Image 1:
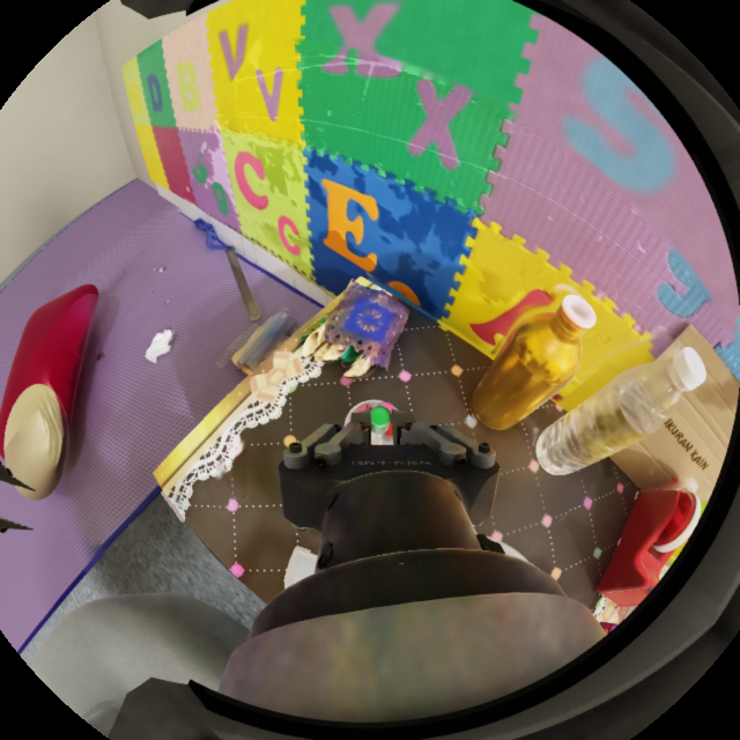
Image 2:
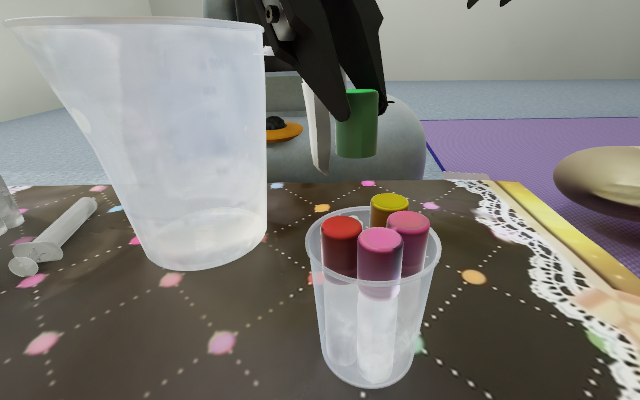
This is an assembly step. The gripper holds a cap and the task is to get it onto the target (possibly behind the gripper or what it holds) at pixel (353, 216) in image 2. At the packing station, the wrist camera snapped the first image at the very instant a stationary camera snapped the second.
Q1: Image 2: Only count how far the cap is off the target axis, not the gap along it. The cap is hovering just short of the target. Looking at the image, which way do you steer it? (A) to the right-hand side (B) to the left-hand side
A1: B
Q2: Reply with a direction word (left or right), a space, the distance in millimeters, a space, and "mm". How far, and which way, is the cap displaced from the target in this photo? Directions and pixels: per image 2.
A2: right 1.0 mm
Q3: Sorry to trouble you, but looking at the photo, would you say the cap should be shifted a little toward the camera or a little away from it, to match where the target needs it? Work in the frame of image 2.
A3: away
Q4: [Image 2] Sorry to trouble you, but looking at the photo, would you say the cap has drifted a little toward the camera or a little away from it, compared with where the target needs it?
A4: toward
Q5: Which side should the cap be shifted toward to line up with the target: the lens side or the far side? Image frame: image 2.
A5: the far side
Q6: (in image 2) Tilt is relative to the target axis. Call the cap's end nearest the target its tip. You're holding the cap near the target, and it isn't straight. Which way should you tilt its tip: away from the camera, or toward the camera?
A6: away
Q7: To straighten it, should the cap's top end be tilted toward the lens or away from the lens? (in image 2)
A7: Toward the lens, 3.8 degrees.
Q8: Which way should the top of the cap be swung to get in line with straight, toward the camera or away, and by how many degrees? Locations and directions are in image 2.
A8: Toward the camera, 3.8°
